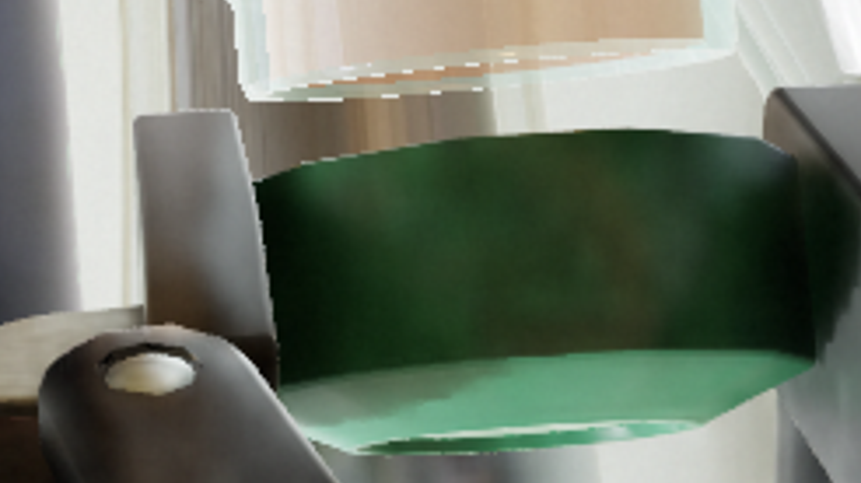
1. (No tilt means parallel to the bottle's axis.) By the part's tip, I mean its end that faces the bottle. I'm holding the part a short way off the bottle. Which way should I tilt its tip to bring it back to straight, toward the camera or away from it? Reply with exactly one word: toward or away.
toward
